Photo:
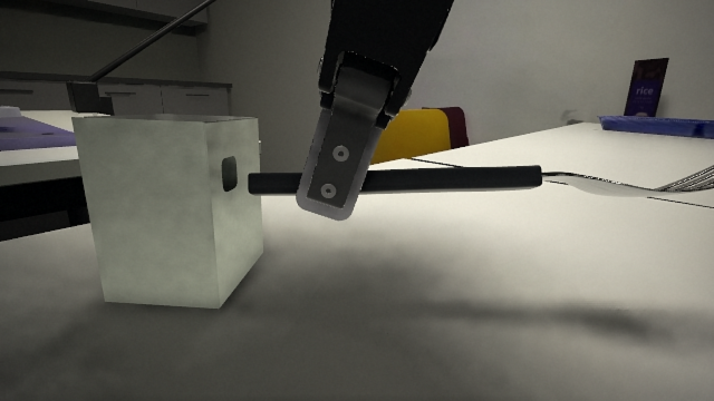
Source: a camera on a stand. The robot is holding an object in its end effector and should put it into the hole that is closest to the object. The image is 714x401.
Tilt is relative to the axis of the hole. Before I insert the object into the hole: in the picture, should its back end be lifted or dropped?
Dropped
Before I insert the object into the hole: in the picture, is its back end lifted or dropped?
Lifted
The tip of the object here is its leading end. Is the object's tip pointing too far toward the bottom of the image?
Yes
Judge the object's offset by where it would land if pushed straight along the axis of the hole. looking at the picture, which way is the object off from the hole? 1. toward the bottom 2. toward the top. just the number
1
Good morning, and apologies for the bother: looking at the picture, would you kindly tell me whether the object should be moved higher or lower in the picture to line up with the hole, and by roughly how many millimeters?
Higher, by 3.9 mm
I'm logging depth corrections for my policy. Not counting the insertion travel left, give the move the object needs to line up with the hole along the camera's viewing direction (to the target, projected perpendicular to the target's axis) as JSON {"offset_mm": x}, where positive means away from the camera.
{"offset_mm": -5.6}
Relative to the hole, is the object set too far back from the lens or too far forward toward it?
Too far back from the lens, 5.6 mm.
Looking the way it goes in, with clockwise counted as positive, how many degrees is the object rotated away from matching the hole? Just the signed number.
+21
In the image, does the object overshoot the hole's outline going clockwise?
Yes.
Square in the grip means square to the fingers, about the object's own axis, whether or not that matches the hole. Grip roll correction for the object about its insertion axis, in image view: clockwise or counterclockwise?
counterclockwise
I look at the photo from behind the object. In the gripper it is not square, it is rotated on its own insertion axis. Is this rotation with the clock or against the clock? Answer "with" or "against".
with
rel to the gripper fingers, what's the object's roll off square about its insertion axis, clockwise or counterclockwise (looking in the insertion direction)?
clockwise
